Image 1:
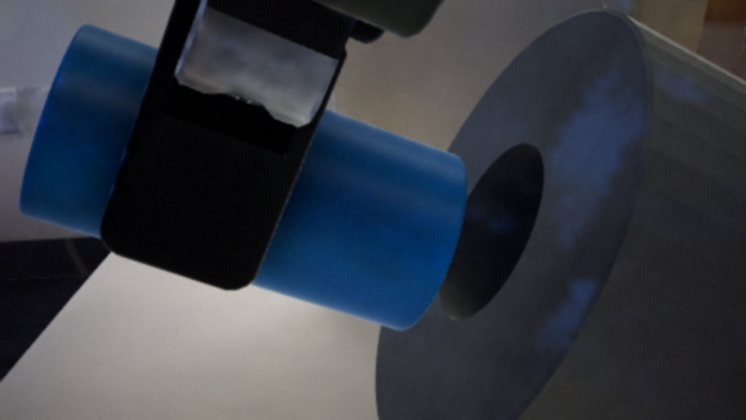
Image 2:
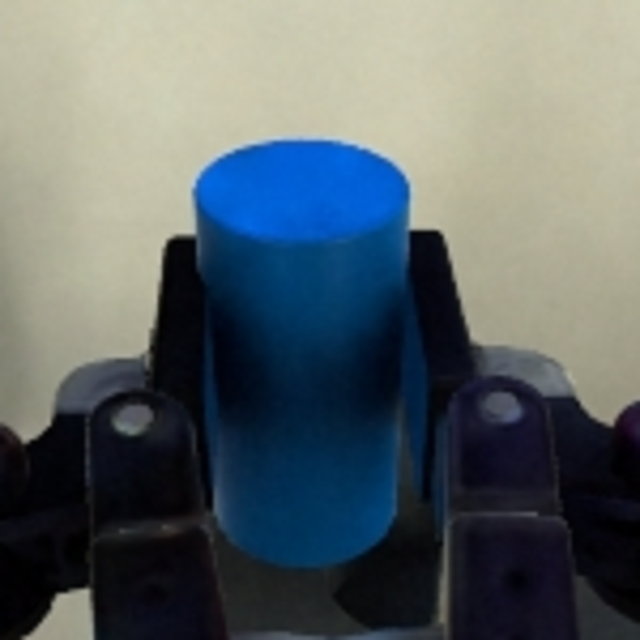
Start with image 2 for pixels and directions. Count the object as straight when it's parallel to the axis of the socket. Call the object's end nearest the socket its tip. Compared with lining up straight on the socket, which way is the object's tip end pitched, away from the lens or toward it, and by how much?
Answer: Toward the lens, 6°

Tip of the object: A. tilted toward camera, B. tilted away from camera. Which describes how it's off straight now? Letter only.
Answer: A

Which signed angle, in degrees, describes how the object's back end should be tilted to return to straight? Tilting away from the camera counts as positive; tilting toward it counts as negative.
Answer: -6°

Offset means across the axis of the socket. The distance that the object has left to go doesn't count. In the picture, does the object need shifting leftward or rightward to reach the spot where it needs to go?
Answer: It needs shifting rightward.

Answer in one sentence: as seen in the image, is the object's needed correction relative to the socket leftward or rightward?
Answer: Its needed correction is rightward.

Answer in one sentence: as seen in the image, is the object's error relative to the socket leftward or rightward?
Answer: Its error is leftward.

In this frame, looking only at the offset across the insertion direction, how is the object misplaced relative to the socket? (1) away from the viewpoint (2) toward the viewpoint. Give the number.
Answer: 2

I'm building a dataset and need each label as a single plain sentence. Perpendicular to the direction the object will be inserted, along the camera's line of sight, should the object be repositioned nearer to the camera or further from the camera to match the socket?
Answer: It should be repositioned further from the camera.
